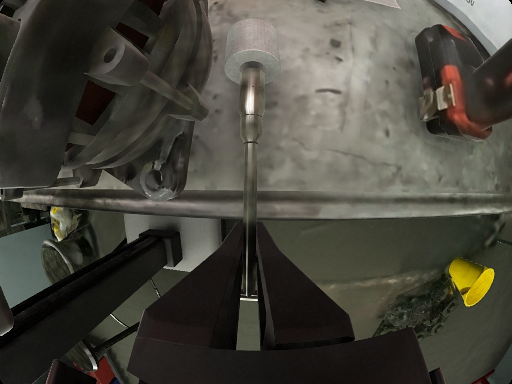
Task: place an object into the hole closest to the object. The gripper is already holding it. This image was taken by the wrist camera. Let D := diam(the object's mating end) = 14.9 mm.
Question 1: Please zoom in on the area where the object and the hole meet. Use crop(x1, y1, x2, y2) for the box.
crop(200, 50, 320, 170)
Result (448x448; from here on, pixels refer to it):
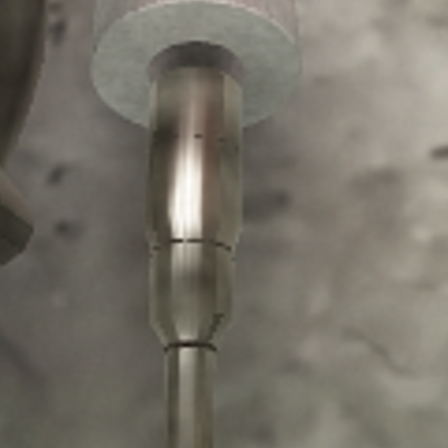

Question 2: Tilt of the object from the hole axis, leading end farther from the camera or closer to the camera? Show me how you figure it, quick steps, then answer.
Leading end at (195, 88)
50 mm back along its center line: (190, 380)
If it were straight, that would be at (196, 365)
The difference has a component of 18.5 px farther from the camera
At about 2.55 px/mm, that's 18.5 / 2.55 = 7.3 mm
Its back end leans asin(7.3 / 50) = 8° that way, so its leading end points closer to the camera
=> Closer
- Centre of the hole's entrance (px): (195, 73)
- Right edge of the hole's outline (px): (245, 74)
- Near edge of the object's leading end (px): (195, 63)
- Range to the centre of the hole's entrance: 13.9 cm
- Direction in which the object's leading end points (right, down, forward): [0.01, -1.00, 0.03]
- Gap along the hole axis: 1.6 mm
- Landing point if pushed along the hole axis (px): (195, 81)
